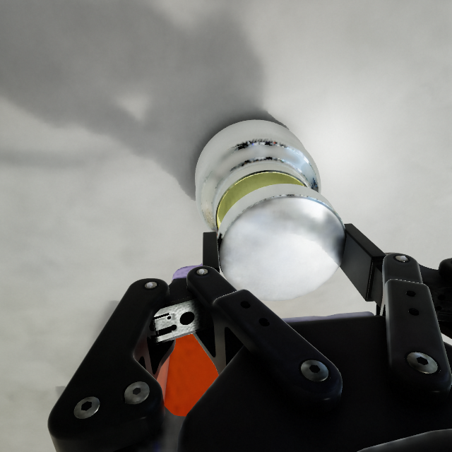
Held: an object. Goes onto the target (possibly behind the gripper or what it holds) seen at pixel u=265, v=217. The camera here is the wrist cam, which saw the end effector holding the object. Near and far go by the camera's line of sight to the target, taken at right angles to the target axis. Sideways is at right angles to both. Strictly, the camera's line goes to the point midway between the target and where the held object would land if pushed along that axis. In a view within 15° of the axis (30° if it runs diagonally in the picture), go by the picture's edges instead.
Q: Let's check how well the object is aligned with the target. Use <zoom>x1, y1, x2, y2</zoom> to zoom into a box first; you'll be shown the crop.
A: <zoom>150, 80, 380, 310</zoom>
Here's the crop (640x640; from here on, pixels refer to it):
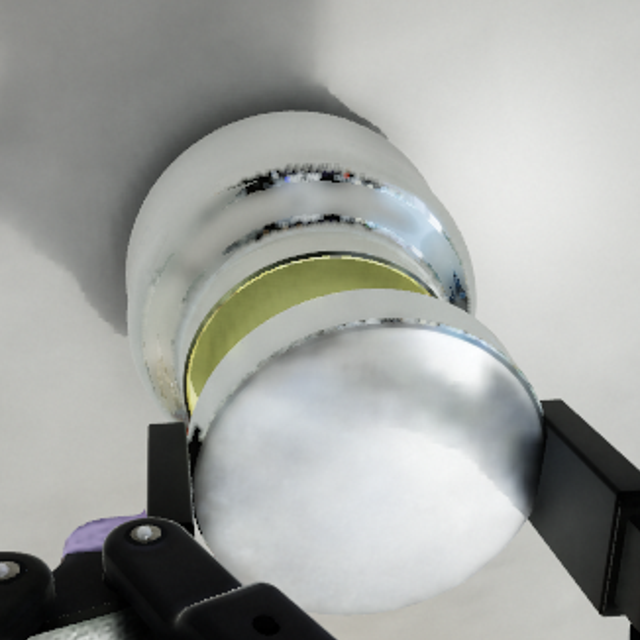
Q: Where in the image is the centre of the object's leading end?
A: (356, 444)
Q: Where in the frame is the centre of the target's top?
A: (322, 383)
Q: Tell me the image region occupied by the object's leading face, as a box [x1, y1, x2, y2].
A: [187, 288, 525, 574]
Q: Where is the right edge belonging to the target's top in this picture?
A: (459, 336)
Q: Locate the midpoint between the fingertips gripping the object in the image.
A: (355, 447)
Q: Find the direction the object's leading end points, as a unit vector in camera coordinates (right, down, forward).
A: [-0.07, -0.51, 0.86]
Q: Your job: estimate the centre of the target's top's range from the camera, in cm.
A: 18.8 cm
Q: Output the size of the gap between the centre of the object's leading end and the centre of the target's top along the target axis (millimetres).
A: 20.9 mm
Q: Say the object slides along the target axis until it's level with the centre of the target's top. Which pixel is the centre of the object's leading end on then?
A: (336, 388)
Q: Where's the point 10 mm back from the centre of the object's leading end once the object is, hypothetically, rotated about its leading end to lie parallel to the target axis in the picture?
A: (367, 476)
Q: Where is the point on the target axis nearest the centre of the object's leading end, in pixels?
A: (341, 439)
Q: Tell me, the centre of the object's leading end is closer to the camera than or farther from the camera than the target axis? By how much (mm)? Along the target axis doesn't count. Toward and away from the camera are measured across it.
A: Farther, 2.2 mm
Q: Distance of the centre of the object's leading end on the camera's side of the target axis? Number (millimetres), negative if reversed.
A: -2.2
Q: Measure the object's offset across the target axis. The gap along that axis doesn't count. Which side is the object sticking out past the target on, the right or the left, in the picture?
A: right
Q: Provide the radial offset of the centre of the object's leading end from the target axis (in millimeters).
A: 3.2 mm
